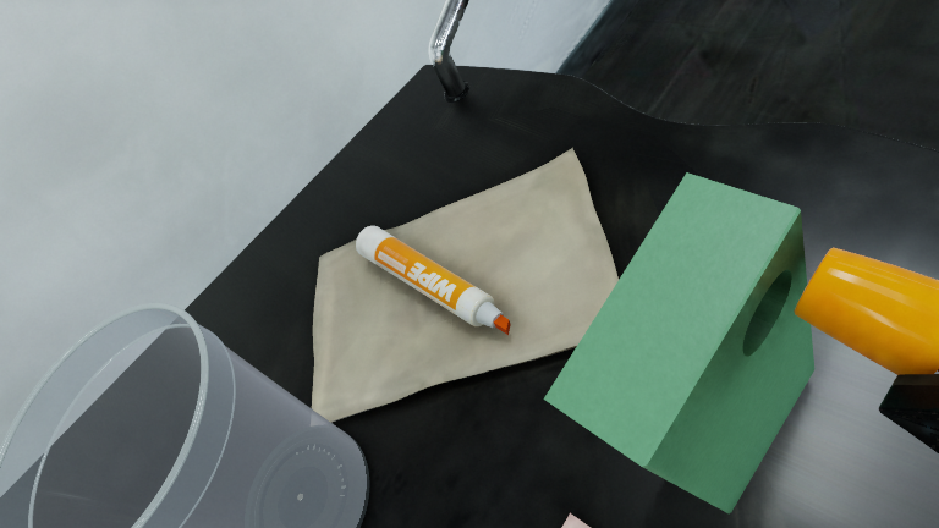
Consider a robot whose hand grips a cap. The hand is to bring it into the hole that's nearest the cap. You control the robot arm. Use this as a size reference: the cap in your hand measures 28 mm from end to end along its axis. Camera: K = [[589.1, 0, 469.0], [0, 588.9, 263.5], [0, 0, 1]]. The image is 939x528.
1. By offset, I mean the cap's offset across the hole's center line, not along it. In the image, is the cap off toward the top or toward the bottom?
Top

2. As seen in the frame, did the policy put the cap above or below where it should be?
Above

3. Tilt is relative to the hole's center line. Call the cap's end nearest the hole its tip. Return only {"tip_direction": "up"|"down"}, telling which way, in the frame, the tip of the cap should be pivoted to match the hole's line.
{"tip_direction": "down"}

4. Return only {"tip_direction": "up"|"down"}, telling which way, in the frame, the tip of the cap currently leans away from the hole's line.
{"tip_direction": "up"}

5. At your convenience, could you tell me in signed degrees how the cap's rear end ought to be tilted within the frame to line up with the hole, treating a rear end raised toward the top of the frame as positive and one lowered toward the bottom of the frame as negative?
+3°

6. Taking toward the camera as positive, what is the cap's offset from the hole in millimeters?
9.2 mm

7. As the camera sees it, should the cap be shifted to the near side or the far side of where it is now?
the far side

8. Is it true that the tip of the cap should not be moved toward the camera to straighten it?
Yes
